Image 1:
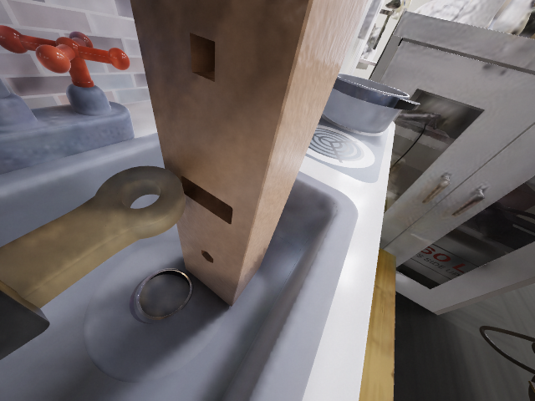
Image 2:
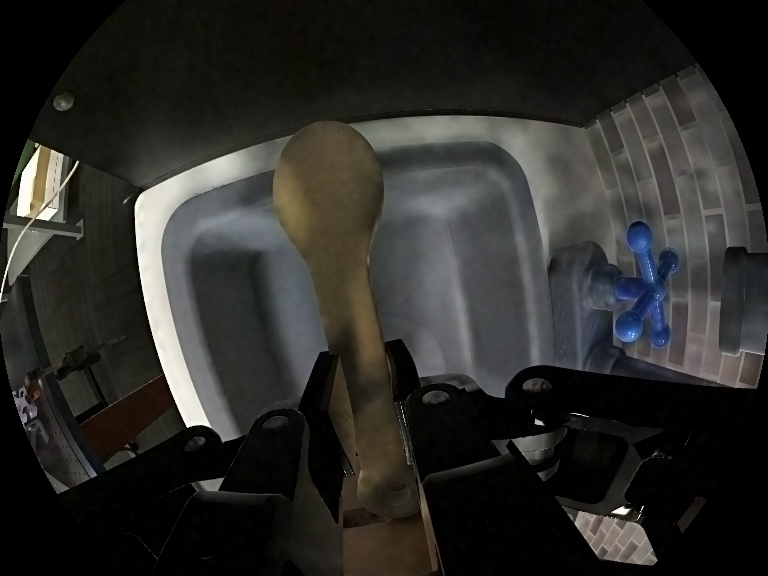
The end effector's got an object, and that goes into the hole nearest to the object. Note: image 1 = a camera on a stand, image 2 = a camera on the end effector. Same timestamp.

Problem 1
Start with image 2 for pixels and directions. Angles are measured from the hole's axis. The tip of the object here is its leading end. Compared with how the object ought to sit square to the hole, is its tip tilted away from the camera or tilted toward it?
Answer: Toward it

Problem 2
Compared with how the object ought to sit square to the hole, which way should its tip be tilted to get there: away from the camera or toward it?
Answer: Away from the camera

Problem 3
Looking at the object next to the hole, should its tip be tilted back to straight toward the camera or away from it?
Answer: Its tip should be tilted back away from the camera.

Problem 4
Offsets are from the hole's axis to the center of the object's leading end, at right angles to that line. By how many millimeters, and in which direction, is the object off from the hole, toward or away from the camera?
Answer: 5.6 mm toward the camera

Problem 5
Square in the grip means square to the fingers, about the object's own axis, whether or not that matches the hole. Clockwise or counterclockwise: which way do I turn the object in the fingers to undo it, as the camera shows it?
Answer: counterclockwise

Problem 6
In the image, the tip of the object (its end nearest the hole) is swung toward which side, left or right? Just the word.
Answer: left

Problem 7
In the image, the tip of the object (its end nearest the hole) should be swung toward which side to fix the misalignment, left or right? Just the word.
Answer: right

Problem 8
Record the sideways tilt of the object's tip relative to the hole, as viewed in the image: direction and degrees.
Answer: Left, 3°

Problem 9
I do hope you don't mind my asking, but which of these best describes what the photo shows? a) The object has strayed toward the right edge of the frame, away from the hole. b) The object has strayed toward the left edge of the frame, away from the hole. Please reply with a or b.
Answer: a

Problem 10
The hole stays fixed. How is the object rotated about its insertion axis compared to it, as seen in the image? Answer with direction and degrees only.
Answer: clockwise 6 degrees
